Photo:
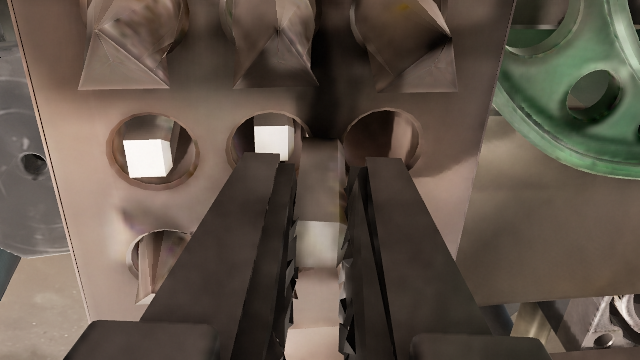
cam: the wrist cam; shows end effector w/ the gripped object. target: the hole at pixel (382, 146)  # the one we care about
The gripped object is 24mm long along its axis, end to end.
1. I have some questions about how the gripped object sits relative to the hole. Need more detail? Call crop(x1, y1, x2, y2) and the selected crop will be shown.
crop(140, 30, 470, 360)
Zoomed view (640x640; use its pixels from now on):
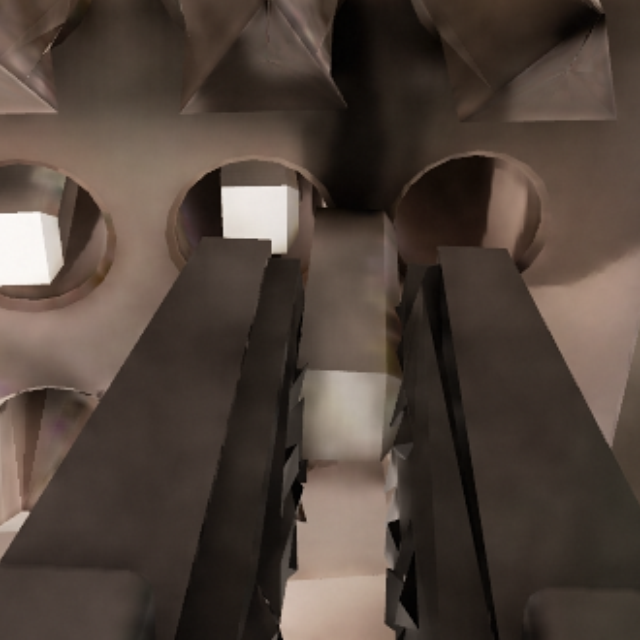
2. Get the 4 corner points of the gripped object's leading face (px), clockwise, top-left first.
(316, 206), (396, 210), (391, 282), (314, 278)
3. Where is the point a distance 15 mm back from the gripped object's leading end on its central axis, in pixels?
(350, 342)
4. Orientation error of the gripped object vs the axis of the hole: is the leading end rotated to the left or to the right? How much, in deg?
5.8° right
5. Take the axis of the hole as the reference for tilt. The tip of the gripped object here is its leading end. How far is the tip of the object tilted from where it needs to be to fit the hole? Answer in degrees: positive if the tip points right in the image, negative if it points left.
+5.8°
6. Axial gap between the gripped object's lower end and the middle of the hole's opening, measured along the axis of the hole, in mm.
2.1 mm
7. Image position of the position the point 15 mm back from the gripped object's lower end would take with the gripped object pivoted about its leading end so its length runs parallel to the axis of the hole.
(384, 363)
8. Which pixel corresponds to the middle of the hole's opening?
(469, 226)
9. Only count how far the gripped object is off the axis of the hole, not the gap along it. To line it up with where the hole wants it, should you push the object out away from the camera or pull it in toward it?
Push out
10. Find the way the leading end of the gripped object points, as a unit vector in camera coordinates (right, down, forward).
[0.02, -0.45, 0.89]
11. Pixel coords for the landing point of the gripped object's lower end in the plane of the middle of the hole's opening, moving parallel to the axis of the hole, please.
(351, 231)
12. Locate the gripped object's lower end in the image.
(354, 245)
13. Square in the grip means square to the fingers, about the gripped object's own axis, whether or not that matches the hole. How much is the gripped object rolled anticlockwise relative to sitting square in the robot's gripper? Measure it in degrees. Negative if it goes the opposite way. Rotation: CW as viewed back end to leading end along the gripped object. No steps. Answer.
-0.7
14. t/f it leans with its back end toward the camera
true
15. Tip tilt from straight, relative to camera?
8.5° away from the camera.
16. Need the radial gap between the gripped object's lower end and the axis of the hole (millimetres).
9.3
